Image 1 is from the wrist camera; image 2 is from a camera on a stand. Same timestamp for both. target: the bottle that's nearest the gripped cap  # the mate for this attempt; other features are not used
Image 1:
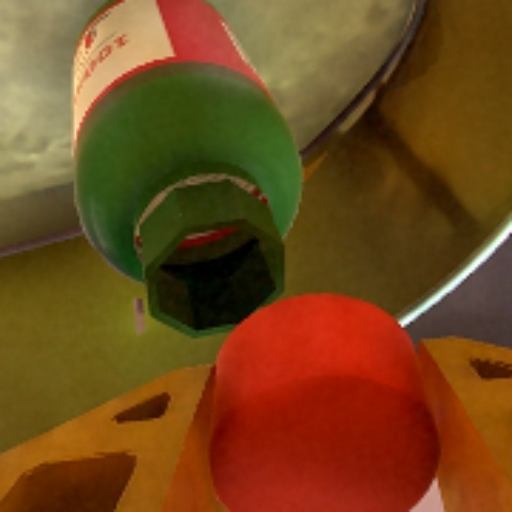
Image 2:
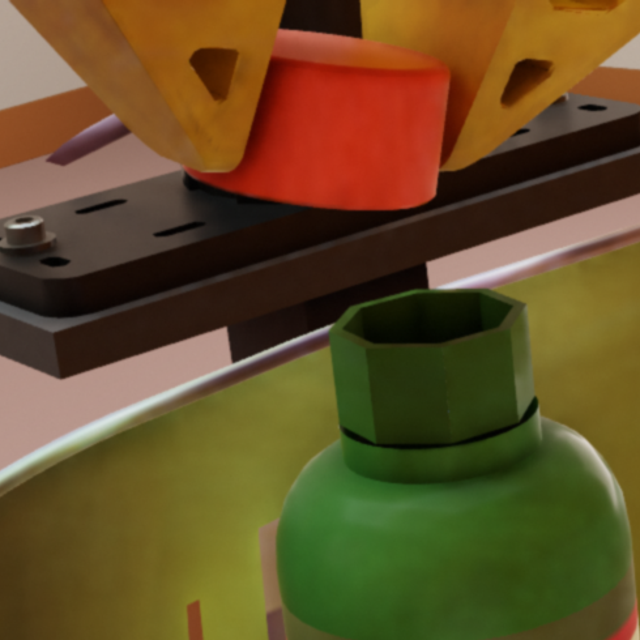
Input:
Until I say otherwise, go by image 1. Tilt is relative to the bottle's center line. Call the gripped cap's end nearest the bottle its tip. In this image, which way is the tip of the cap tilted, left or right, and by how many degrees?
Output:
Right, 12.1 degrees
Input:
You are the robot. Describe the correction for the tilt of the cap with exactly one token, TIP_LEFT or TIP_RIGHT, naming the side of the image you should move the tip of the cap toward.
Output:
TIP_LEFT
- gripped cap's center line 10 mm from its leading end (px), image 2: (319, 91)
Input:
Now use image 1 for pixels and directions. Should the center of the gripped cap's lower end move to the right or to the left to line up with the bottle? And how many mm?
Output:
left, 8.9 mm
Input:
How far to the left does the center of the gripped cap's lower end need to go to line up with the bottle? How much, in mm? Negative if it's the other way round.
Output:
8.9
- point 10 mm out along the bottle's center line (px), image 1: (230, 328)
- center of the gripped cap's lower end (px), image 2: (309, 182)
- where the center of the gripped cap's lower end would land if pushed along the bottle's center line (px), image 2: (327, 329)
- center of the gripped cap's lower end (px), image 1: (316, 374)
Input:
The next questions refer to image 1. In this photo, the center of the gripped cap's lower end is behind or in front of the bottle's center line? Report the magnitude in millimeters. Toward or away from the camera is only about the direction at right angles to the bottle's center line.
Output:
behind, 6.9 mm
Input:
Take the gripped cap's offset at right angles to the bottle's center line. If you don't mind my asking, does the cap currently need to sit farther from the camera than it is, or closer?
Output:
closer
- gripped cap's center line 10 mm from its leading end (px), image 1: (322, 435)
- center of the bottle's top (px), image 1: (217, 281)
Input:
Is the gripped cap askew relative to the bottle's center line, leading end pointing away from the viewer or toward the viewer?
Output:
away
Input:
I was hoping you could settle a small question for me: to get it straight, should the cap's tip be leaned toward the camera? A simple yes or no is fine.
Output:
Yes
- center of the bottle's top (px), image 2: (428, 316)
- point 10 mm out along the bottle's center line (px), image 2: (419, 229)
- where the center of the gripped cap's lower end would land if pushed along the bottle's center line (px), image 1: (283, 292)
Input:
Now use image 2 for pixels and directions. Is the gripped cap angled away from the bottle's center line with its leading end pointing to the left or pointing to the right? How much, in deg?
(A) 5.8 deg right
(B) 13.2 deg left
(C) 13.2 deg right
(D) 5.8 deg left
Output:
B
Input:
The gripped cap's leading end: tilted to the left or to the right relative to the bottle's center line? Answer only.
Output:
left
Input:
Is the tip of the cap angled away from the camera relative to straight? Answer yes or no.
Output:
no
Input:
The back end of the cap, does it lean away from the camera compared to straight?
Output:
Yes
